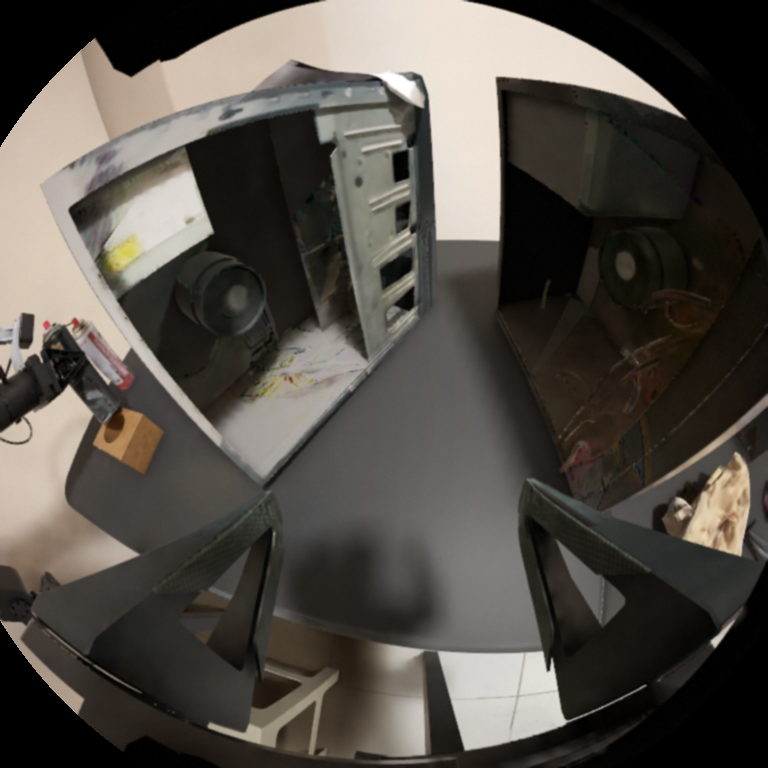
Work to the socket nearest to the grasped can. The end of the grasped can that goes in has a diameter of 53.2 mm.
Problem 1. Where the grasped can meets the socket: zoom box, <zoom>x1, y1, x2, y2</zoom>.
<zoom>30, 320, 190, 480</zoom>
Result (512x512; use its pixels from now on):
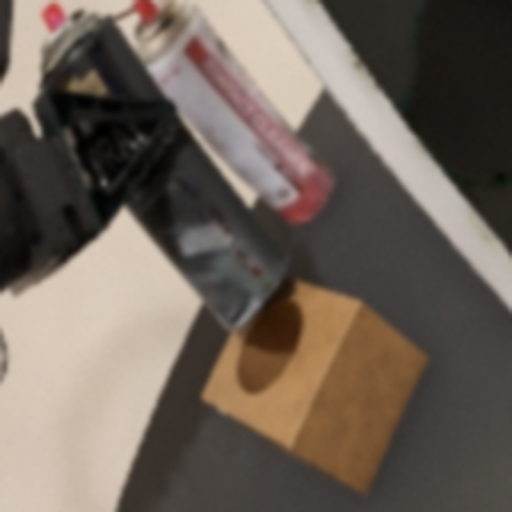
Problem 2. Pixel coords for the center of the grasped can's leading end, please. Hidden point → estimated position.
(259, 293)
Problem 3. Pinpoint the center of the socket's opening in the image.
(268, 345)
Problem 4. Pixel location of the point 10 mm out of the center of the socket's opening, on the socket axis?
(256, 335)
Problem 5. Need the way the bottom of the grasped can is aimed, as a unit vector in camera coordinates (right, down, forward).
[0.31, 0.73, 0.61]
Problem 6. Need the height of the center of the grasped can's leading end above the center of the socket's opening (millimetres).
10.2 mm
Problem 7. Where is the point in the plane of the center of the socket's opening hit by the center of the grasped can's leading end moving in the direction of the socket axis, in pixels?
(271, 304)
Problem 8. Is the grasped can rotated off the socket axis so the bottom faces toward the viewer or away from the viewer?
Toward
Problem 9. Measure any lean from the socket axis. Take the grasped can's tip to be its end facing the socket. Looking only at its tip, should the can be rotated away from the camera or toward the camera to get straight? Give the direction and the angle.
Away from the camera, 16°
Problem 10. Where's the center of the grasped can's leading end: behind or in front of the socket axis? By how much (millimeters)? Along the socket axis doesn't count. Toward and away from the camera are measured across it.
Hard to tell from this view: somewhere between 13.0 mm behind and 27.0 mm behind. I'd look again from closer, or from another side.
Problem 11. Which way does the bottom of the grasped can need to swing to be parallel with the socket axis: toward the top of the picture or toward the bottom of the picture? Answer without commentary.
Up
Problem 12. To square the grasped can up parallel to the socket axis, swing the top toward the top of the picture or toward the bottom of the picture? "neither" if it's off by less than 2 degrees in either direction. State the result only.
Down
